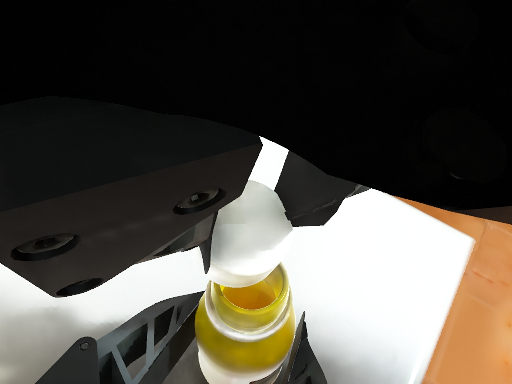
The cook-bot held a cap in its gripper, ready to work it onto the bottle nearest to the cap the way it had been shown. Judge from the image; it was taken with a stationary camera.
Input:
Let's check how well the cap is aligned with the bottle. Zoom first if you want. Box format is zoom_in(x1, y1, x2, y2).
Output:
zoom_in(140, 170, 350, 380)
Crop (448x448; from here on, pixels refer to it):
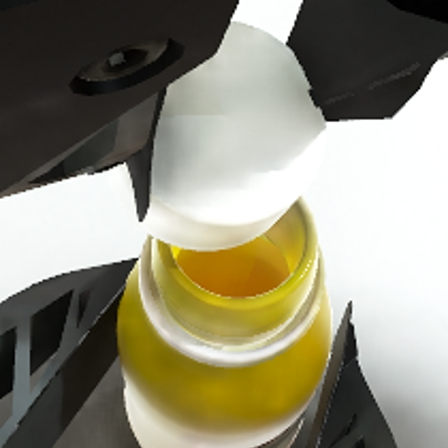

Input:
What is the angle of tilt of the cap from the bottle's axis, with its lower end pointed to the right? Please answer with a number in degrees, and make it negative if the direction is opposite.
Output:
-8

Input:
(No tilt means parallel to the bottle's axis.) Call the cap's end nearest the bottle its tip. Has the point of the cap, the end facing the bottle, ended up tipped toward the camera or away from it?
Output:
Away from it

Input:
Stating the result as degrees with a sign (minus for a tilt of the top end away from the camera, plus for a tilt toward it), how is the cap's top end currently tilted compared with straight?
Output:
+14°

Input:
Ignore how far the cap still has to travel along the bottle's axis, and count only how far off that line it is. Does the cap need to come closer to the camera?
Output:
Yes.
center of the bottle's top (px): (232, 227)
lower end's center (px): (204, 150)
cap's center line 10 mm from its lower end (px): (214, 129)
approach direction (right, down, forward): [-0.07, 0.64, 0.77]
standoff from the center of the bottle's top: 8.9 mm
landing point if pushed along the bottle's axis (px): (202, 179)
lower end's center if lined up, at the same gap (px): (236, 200)
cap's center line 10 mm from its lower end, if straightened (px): (206, 114)
